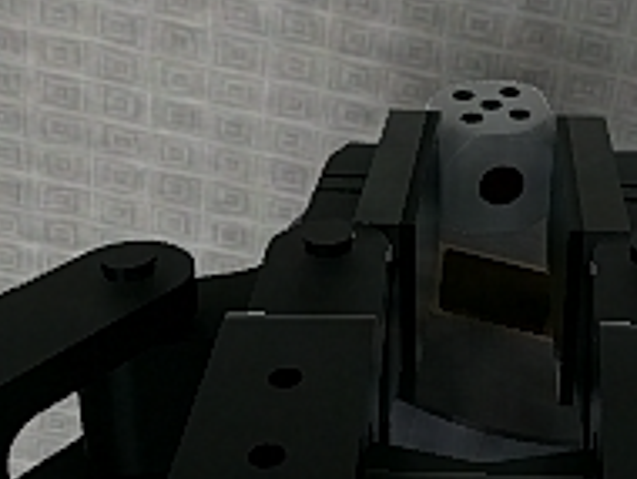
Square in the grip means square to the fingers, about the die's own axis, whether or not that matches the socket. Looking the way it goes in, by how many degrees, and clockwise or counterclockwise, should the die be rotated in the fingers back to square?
It should be rotated 13° clockwise back to square.

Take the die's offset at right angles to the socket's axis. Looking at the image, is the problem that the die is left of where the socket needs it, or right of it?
It's left of it.

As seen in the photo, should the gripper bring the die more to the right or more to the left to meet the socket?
It should bring it more to the right.

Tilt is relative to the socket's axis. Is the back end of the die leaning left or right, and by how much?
Left, 13°

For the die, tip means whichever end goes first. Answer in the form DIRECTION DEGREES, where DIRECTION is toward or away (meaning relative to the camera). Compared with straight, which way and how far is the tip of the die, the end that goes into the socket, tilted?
away 9

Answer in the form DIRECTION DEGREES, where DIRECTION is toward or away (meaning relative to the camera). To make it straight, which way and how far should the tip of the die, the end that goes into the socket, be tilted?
toward 9

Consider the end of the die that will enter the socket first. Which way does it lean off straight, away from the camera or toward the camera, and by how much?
Away from the camera, 9°

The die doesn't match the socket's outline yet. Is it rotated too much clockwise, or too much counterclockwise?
It's rotated too much counterclockwise.

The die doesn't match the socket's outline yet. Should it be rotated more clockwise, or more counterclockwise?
It should be rotated more clockwise.
